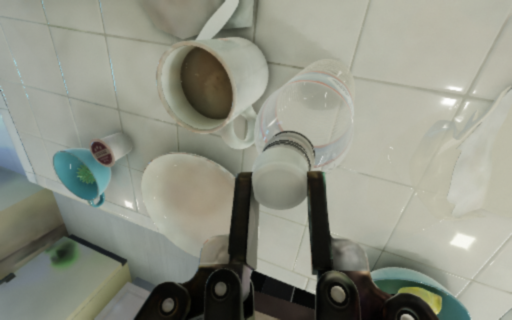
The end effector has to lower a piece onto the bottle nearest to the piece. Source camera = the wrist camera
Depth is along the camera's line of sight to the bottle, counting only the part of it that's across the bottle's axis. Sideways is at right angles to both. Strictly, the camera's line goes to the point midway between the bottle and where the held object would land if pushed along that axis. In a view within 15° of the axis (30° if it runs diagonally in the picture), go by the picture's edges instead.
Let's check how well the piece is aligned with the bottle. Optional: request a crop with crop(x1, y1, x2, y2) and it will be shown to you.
crop(240, 110, 340, 210)
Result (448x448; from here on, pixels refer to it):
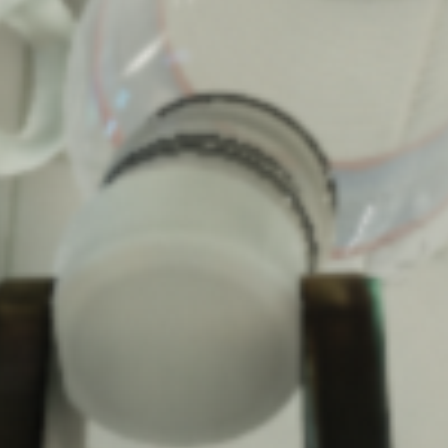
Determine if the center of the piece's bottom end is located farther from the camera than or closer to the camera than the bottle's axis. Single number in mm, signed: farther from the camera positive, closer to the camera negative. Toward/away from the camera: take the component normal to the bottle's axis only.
-1
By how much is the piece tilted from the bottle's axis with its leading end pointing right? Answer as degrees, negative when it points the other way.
-14
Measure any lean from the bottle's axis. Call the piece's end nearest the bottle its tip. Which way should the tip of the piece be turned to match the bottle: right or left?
Right
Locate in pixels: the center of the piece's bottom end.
(179, 275)
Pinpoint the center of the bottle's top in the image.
(189, 264)
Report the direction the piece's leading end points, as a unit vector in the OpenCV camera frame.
[0.11, -0.53, 0.84]
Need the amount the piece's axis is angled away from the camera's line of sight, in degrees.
35
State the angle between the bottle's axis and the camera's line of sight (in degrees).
33
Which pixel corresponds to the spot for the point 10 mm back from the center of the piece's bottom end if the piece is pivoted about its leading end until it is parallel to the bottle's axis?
(151, 326)
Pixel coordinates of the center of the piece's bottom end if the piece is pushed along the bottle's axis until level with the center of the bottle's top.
(191, 252)
